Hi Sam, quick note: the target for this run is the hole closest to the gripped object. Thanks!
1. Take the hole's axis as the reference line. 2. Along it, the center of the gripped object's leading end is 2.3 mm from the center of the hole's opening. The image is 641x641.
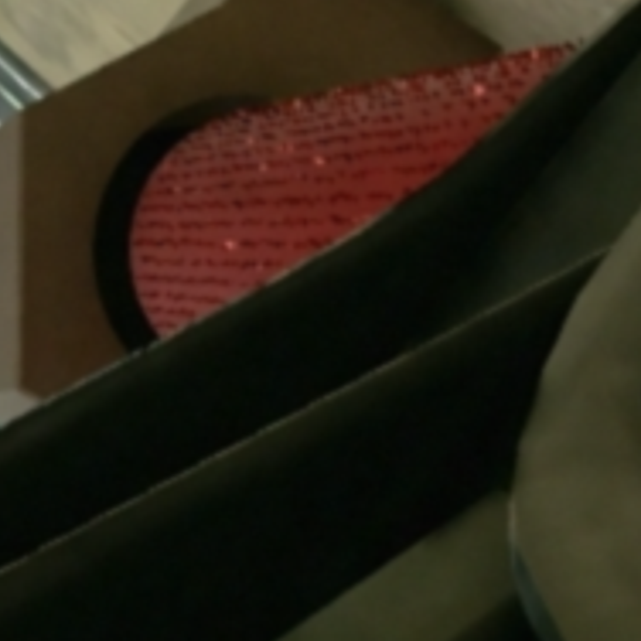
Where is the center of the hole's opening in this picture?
(251, 252)
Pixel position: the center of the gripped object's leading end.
(261, 248)
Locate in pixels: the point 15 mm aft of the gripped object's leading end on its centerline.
(295, 248)
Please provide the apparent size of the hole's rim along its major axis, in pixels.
321 px
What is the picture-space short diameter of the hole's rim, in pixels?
304 px
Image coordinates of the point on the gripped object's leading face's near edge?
(133, 285)
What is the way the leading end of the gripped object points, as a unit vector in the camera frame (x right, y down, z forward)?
[-0.38, 0.05, 0.92]
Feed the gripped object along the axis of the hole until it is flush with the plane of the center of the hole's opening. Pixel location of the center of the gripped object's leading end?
(256, 249)
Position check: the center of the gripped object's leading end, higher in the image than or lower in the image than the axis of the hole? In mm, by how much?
0 mm
